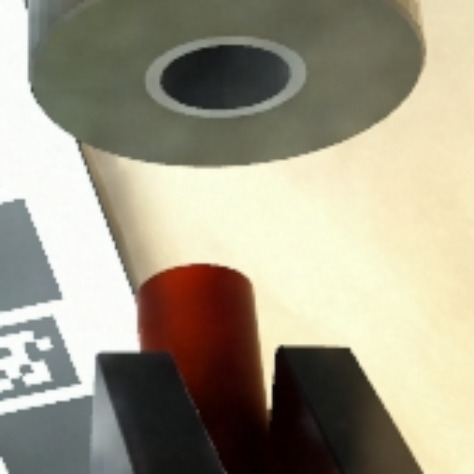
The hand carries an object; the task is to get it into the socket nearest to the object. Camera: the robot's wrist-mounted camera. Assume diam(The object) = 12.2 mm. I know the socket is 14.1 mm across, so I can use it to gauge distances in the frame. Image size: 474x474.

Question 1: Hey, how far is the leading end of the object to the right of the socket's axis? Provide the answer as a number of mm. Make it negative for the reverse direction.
-4.5

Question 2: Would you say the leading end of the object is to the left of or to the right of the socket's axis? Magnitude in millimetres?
4.5 mm left

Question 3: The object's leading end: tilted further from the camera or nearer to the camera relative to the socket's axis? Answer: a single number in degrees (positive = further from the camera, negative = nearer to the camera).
4

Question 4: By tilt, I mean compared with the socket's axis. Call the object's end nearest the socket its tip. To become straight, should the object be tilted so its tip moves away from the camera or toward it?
It should be tilted so its tip moves toward the camera.

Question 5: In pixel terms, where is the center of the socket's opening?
(225, 78)

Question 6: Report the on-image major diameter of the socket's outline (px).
131

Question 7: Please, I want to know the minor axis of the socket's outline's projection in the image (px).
65

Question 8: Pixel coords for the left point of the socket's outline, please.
(159, 82)

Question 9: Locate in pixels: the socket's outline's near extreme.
(224, 44)

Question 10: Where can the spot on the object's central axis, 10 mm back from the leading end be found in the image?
(202, 377)

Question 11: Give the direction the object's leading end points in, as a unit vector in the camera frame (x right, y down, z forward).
[-0.03, -0.86, 0.50]

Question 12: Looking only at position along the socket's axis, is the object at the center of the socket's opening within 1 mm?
No

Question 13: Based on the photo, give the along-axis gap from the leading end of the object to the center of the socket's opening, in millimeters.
24.7

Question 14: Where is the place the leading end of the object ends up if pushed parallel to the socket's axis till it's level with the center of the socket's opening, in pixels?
(184, 81)

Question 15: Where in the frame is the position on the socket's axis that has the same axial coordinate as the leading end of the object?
(237, 286)
